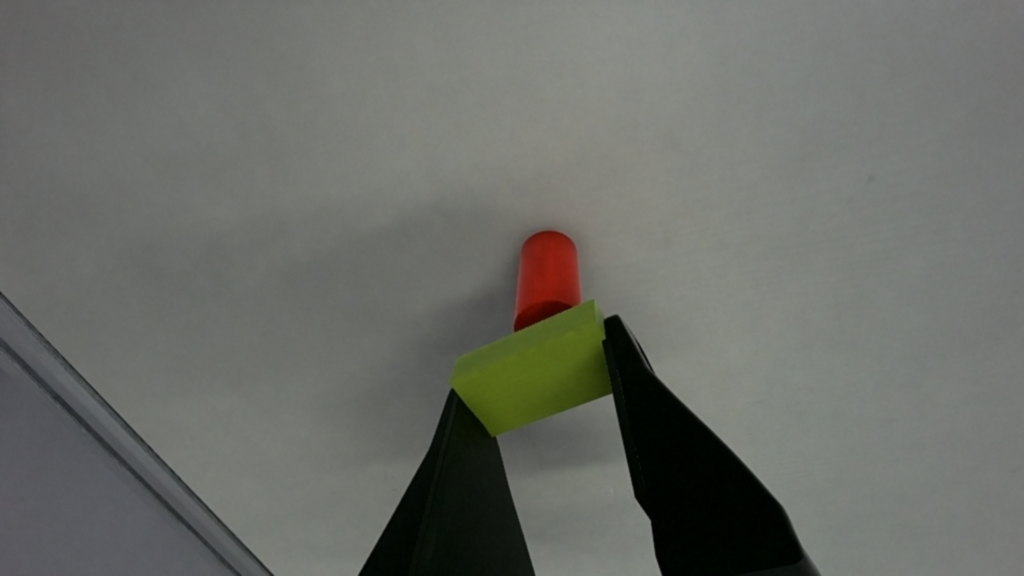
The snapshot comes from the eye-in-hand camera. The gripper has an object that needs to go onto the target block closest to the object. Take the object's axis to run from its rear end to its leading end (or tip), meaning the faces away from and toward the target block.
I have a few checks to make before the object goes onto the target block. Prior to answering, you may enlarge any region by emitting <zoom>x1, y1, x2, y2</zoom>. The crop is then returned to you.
<zoom>420, 280, 660, 520</zoom>
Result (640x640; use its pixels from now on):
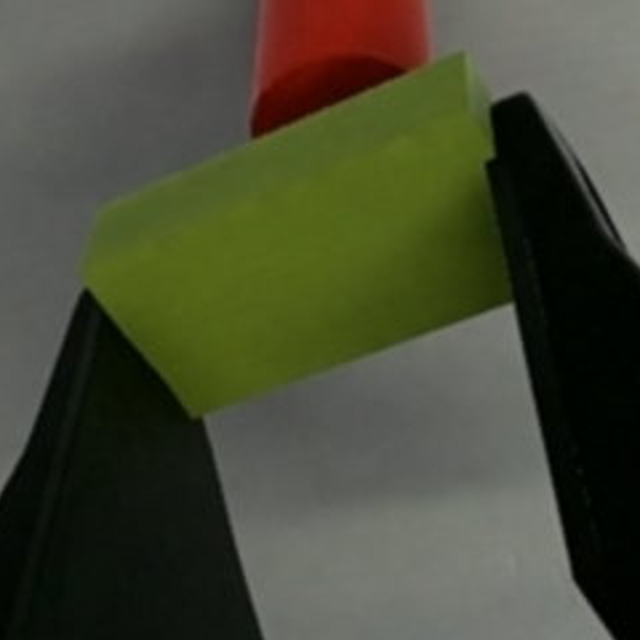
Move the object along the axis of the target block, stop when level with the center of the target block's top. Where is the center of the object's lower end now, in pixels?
(325,128)
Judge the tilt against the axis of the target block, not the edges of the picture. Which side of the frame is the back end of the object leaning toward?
Left
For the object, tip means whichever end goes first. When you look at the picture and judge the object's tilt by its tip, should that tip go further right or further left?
The tip should go further left.
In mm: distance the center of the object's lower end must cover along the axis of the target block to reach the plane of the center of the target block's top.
15.8 mm
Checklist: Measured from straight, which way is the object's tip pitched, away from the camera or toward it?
The tip is pitched 5° away from the camera.
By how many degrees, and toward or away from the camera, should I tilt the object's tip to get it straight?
5 degrees, toward the camera.
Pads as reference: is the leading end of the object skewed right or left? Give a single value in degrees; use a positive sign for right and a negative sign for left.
0
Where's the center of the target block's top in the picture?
(343,131)
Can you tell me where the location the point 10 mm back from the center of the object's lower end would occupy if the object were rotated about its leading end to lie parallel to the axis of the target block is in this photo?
(323,267)
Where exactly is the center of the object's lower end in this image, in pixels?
(324,209)
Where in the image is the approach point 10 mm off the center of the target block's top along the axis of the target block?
(343,181)
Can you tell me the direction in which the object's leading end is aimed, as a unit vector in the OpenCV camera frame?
[0.11, -0.48, 0.87]
